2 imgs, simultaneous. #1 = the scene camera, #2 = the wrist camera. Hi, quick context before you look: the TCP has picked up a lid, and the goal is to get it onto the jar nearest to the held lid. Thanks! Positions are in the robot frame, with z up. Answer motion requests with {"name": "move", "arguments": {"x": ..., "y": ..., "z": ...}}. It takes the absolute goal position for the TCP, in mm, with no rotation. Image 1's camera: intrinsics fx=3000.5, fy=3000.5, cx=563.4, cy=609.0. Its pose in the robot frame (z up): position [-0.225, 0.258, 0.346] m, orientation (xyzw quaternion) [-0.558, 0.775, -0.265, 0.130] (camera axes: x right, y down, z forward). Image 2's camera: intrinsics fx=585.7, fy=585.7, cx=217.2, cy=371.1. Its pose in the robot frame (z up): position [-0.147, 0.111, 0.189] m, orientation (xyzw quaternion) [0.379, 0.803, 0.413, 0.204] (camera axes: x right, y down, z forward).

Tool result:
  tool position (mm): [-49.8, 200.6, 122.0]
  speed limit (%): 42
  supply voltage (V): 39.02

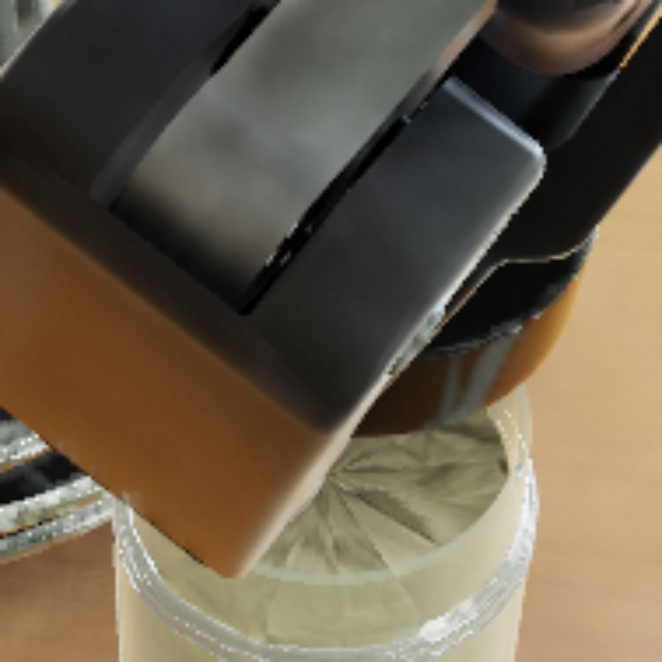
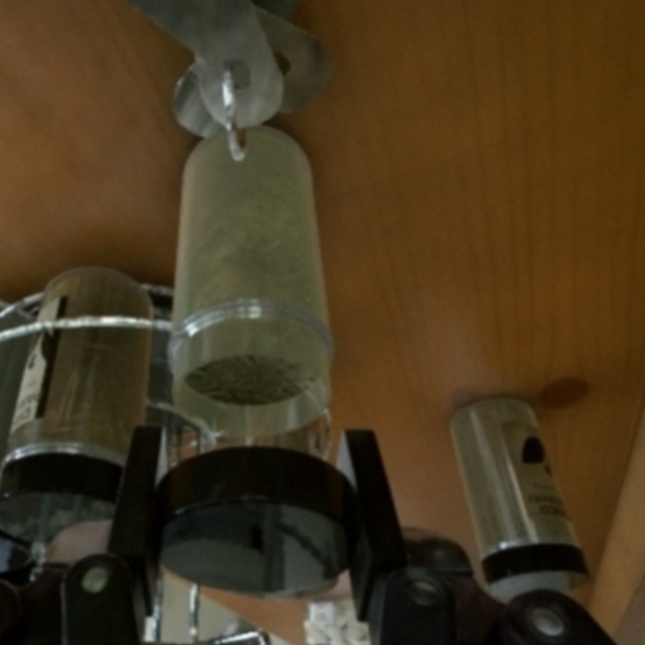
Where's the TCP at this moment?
[-49.8, 200.6, 122.0]
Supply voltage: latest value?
39.02 V
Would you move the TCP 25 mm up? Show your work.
Now at [-49.8, 200.6, 122.0]
Move by [0.0, 0.0, 25.0]
x: -49.8 + 0.0 = -49.8
y: 200.6 + 0.0 = 200.6
z: 122.0 + 25.0 = 147.0
Answer: {"name": "move", "arguments": {"x": -49.8, "y": 200.6, "z": 147.0}}
